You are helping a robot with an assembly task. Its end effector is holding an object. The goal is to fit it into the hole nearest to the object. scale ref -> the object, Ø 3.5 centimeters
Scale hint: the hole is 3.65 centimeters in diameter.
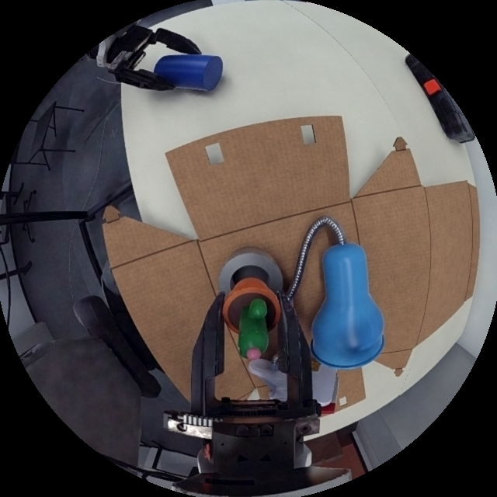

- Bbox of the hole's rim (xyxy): [229, 265, 271, 303]
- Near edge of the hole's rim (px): (249, 265)
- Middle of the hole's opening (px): (250, 285)
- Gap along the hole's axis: 0.0238 m
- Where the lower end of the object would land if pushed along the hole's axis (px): (250, 283)
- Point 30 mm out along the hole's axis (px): (251, 299)
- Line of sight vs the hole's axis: 21 deg
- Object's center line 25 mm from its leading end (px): (251, 311)
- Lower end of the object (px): (250, 294)
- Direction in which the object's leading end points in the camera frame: [-0.01, -0.17, 0.99]
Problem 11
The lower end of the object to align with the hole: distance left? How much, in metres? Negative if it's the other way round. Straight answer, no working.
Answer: 0.0000
